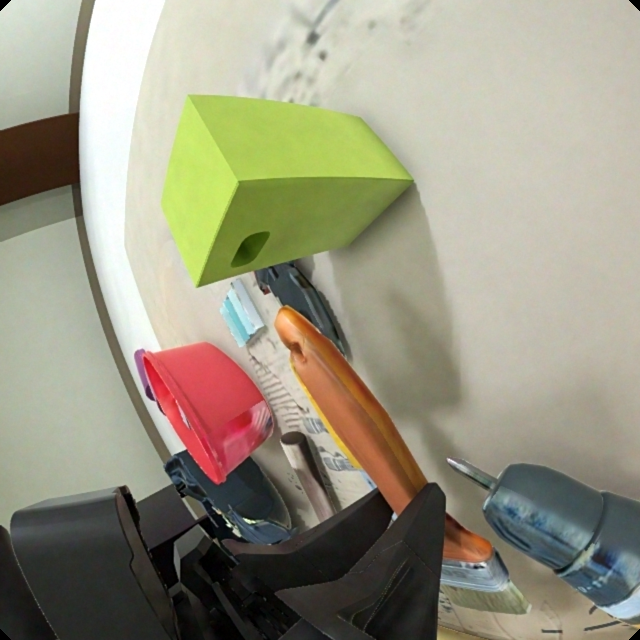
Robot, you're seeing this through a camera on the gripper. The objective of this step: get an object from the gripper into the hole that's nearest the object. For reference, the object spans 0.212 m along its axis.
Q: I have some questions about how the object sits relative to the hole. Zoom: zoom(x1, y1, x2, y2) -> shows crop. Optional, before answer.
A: zoom(130, 210, 480, 560)
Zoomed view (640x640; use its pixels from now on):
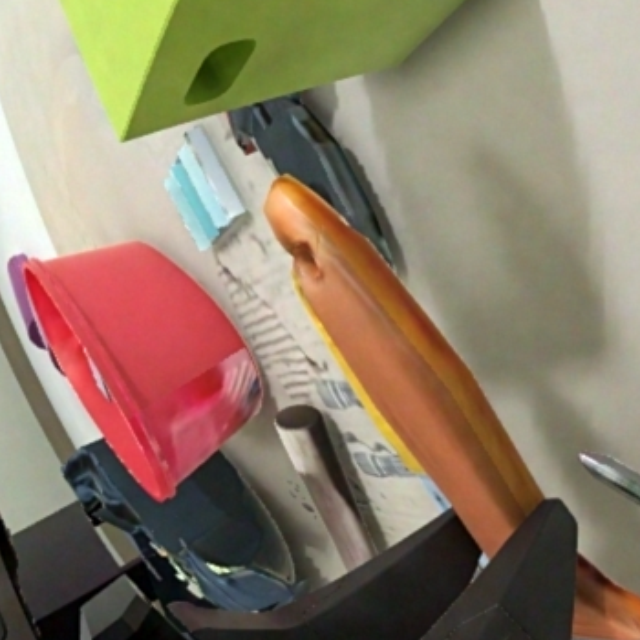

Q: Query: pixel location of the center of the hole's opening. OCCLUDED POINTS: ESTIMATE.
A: [218, 73]

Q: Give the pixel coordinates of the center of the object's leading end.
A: [276, 180]

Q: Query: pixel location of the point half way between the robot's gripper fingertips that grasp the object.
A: [514, 513]

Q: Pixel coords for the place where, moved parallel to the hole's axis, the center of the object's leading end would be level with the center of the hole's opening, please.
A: [223, 84]

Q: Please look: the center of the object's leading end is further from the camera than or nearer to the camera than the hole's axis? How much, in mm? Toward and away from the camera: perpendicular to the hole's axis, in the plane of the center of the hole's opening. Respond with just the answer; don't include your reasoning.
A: Further, 6.1 mm

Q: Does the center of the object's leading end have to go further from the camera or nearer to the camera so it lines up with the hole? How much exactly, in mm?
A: Nearer, 6.1 mm

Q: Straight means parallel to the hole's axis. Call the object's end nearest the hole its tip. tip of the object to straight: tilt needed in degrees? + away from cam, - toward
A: +3°

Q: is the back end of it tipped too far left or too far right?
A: right

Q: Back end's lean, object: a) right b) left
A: a

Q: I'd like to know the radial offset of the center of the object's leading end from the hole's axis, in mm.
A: 6.1 mm
